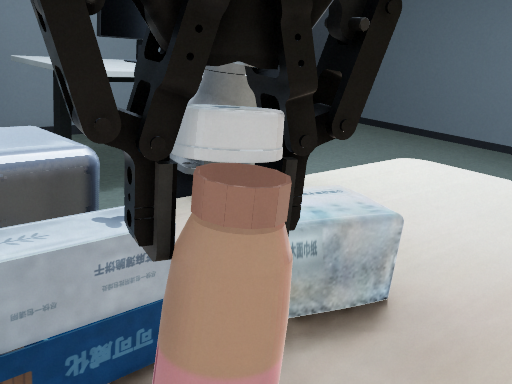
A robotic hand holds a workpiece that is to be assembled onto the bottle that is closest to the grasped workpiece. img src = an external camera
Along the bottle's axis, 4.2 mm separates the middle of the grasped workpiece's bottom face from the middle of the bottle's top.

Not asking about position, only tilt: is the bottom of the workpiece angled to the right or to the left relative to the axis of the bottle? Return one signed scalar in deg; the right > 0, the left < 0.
2

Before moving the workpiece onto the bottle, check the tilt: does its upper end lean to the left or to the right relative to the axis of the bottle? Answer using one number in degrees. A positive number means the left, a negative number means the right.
2

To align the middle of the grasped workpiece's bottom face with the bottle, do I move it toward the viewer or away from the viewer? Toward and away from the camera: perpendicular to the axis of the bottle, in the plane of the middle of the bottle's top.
toward

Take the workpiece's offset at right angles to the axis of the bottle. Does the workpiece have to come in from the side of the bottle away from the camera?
Yes

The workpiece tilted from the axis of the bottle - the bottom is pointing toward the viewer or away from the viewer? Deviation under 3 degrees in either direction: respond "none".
toward

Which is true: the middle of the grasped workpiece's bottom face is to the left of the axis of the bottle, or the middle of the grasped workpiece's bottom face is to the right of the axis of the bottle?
left

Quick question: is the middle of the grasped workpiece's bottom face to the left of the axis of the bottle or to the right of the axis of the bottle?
left

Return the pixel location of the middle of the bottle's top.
(243,173)

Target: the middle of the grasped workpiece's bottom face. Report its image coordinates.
(226,154)

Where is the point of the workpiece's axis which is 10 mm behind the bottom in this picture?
(228,127)

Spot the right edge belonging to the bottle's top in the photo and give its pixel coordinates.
(292,178)

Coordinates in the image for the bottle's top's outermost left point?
(193,169)

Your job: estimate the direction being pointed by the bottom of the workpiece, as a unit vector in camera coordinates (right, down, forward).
[-0.06, 0.98, 0.19]

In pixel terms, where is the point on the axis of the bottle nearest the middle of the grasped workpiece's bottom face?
(244,162)

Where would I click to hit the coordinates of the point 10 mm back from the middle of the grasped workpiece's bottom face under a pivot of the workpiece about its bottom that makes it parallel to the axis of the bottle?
(228,128)

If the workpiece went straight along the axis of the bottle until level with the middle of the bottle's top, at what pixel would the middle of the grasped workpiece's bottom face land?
(225,166)
